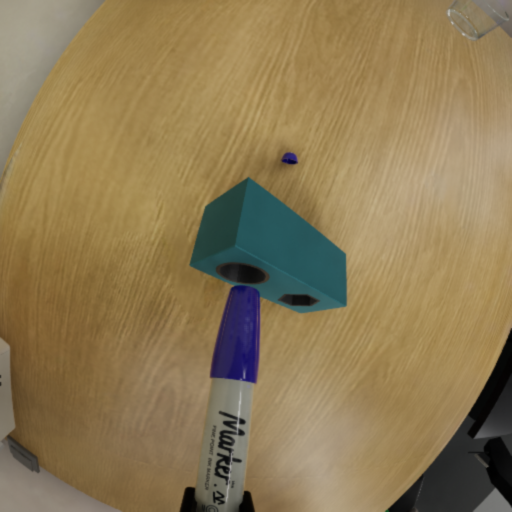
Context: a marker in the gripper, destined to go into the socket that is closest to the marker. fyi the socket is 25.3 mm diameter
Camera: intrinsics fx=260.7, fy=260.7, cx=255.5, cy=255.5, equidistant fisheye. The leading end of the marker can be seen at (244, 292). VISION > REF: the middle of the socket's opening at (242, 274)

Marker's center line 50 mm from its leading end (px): (231, 393)
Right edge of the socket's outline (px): (265, 278)
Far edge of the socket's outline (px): (241, 282)
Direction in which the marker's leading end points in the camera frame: [0.10, -0.83, 0.55]
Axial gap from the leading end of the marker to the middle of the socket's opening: 12 mm
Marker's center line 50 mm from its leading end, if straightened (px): (229, 392)

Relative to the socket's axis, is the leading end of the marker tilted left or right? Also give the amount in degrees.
Left, 1°

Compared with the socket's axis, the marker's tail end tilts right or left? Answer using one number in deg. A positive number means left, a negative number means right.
-1

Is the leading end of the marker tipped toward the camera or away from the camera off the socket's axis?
Away

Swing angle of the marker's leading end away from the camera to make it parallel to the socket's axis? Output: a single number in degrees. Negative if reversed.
-7

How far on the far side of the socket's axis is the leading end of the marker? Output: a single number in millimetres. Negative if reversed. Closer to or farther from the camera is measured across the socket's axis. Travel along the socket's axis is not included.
-6

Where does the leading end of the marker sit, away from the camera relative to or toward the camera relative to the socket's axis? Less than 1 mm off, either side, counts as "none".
Toward

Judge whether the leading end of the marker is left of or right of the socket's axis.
Right

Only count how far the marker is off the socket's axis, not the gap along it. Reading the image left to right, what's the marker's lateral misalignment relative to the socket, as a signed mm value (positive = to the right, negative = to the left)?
+3 mm
